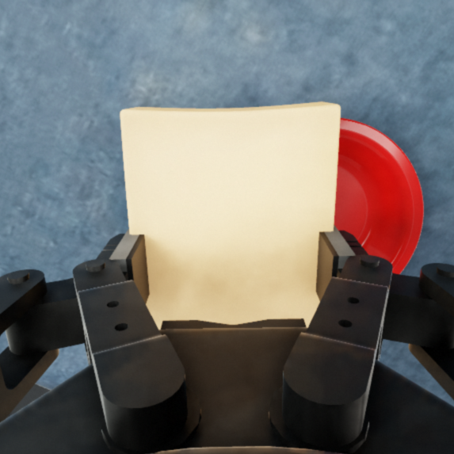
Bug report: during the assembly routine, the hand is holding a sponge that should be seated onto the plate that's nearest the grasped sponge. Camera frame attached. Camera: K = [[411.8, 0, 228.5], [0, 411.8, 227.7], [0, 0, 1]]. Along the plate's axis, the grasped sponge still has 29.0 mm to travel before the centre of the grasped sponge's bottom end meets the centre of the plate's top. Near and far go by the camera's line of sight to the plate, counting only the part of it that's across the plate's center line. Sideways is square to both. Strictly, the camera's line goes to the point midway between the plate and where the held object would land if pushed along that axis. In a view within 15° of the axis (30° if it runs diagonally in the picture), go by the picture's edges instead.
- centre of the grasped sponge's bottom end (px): [231, 239]
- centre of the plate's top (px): [319, 225]
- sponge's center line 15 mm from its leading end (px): [231, 254]
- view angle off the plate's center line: 23.0°
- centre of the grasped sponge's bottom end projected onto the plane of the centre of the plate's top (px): [230, 216]
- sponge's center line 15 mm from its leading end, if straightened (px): [231, 254]
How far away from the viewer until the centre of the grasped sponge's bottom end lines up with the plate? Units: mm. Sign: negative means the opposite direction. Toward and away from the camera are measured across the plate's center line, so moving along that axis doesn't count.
18
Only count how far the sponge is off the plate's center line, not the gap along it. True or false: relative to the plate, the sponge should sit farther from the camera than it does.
True
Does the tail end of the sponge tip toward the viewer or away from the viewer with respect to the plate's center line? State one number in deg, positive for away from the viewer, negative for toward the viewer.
-1.0
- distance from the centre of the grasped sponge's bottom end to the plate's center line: 42 mm
